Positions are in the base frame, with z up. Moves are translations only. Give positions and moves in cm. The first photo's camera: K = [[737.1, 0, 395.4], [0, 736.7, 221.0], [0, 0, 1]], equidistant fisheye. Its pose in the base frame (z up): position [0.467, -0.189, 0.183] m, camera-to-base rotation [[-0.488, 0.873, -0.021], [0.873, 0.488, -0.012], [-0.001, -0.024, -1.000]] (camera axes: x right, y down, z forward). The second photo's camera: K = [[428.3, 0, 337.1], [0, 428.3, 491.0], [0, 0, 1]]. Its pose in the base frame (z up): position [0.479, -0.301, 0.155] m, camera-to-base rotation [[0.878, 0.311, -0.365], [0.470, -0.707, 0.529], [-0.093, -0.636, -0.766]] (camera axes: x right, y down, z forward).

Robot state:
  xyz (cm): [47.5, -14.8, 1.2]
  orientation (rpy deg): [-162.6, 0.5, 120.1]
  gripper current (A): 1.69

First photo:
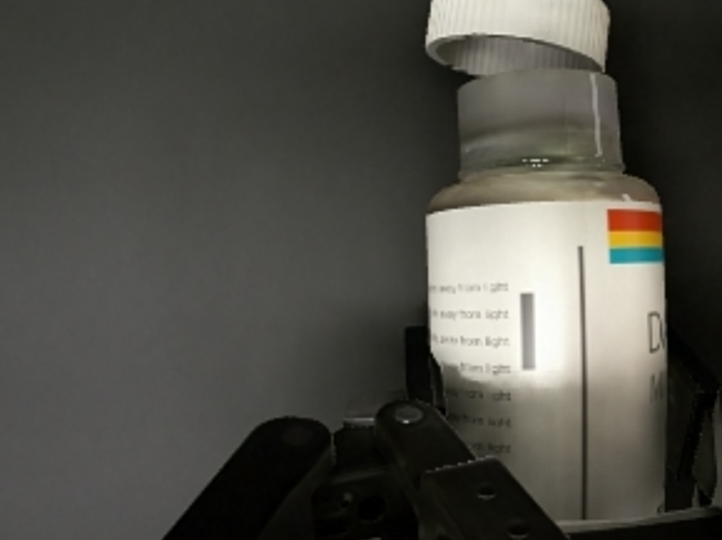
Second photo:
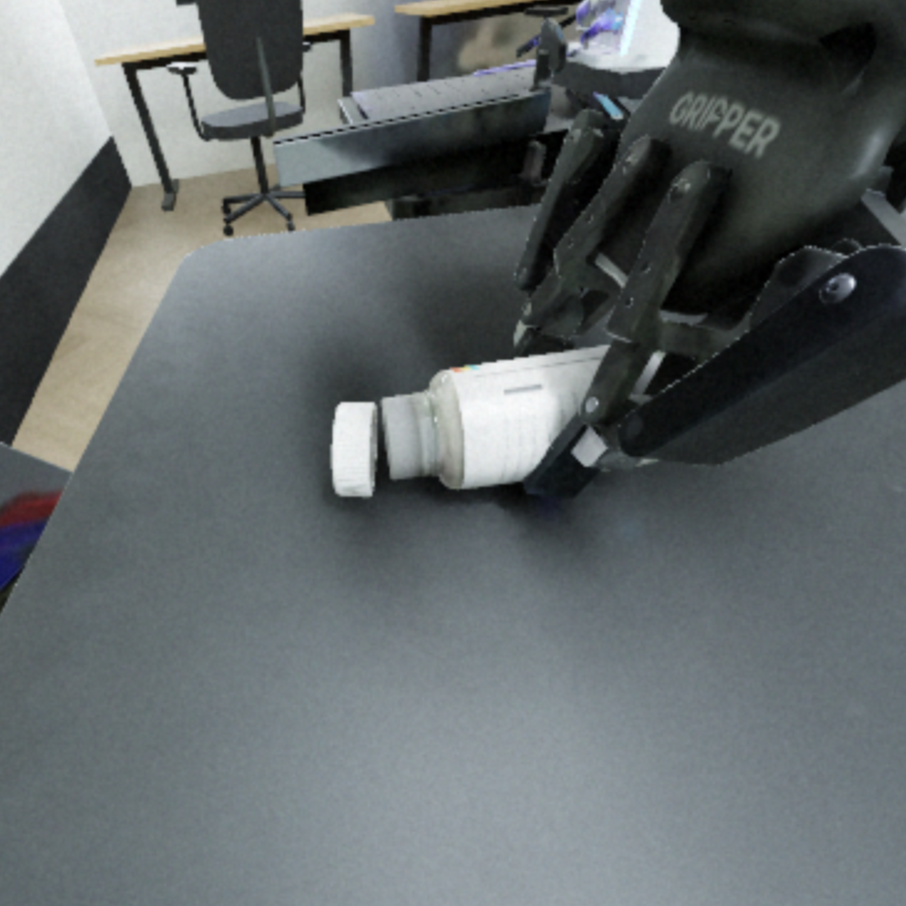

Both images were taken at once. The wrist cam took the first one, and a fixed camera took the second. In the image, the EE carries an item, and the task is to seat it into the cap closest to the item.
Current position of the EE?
[47.5, -14.8, 1.2]
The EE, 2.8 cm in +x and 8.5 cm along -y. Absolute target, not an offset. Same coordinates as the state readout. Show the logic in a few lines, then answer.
Now at [47.5, -14.8, 1.2]
Move by [2.8, -8.5, 0.0]
x: 47.5 + 2.8 = 50.3
y: -14.8 - 8.5 = -23.3
z: 1.2 + 0.0 = 1.2
=> [50.3, -23.3, 1.2]
